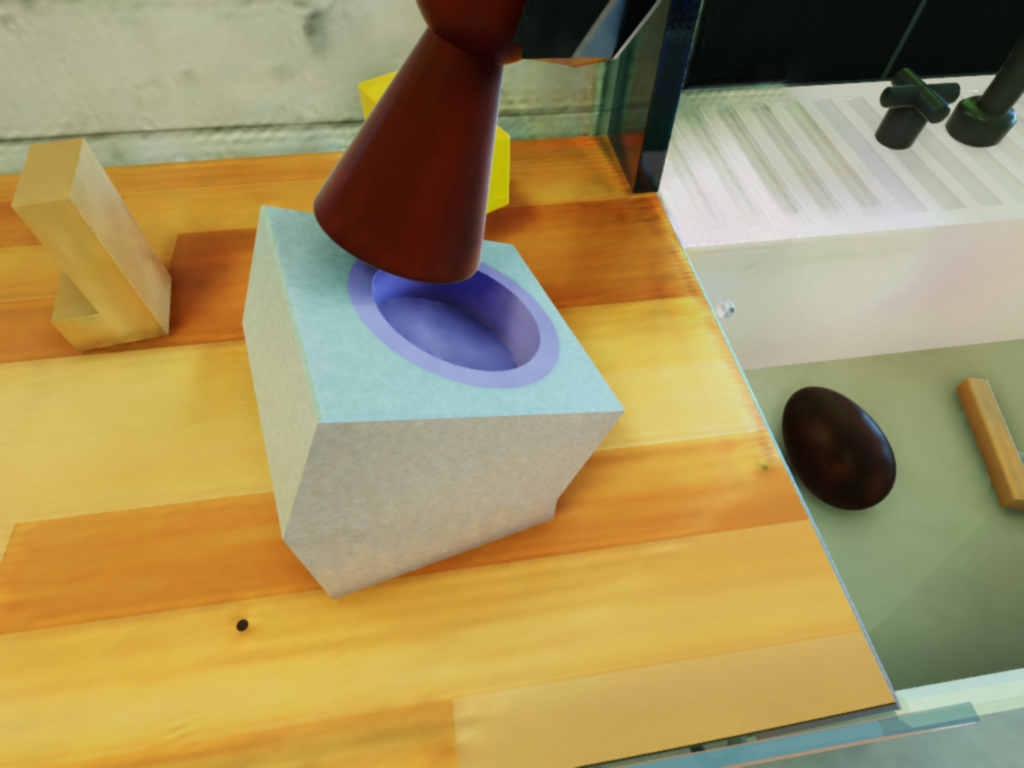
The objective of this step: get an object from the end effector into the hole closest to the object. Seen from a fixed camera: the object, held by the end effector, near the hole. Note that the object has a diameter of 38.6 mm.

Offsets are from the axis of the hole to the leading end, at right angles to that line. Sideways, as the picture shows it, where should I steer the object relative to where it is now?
Further right
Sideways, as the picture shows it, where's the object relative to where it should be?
Too far left
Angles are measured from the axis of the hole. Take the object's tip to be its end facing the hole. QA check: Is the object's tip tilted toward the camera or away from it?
The tip is tilted 2° toward the camera.
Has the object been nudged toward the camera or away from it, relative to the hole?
Away from it
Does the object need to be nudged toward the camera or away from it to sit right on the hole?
Toward it
